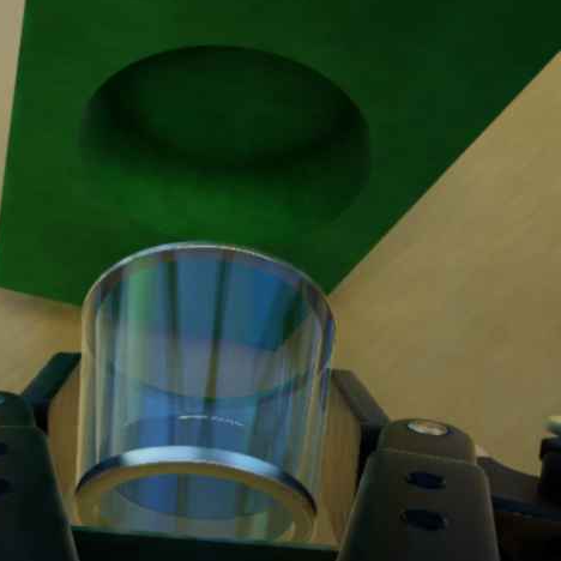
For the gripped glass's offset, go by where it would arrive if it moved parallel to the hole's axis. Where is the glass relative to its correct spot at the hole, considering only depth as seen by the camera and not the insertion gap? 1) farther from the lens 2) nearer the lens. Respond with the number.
1
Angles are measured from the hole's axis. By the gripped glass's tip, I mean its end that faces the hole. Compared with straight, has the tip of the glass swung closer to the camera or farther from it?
farther
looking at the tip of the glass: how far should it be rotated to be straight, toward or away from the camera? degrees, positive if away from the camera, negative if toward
-12°
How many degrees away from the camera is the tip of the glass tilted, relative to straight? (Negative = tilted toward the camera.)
12°
